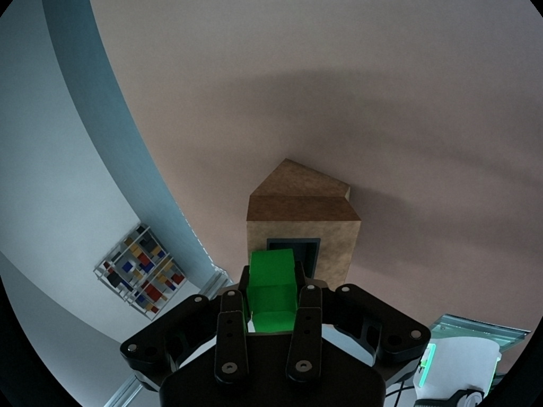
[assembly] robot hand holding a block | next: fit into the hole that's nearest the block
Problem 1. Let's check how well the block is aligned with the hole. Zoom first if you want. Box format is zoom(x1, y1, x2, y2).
zoom(200, 200, 350, 350)
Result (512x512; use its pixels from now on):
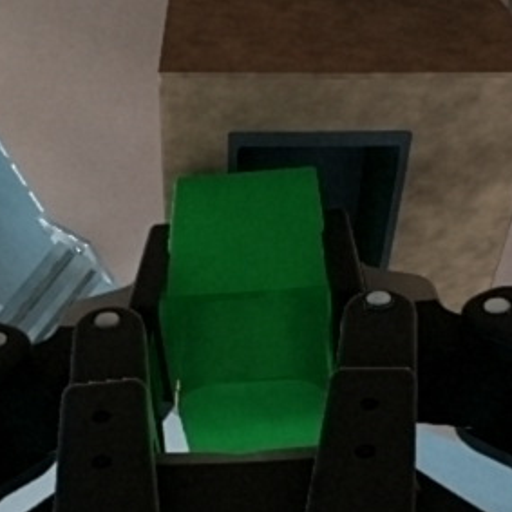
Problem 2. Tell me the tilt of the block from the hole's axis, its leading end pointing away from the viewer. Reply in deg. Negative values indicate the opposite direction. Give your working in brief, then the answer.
If it were straight, the block would be seen about 46° from end-on
It's seen about 45° from end-on
Its rear end leans 46 - 45 = 1° toward the viewer, so its leading end points away from the viewer
Final answer: 1
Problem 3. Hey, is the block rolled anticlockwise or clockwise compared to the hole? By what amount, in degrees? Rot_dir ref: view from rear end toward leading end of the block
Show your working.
Across its leading end, its midline runs from [192, 275] to [320, 265]
Matched to the hole, that would run from [192, 270] to [319, 270]
So it's rolled about 6° anticlockwise
Final answer: 6° anticlockwise
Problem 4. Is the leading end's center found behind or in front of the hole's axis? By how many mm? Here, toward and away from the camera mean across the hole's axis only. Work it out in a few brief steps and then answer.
Leading end at [256, 271], hole at [309, 256]
Gap along the axis ≈ 1.7 mm
Pushed straight in, it lands at [255, 266]
Its miss has a component of 4.5 px away from the viewer
Scale that way ≈ 2.82 px/mm
Offset = 4.5 / 2.82 = 1.6 mm
Final answer: 1.6 mm behind
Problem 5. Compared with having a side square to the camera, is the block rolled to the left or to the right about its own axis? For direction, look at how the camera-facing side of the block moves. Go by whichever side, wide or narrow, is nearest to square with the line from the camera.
left
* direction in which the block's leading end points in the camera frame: [-0.01, -0.43, 0.90]
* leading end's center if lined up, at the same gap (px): [310, 261]
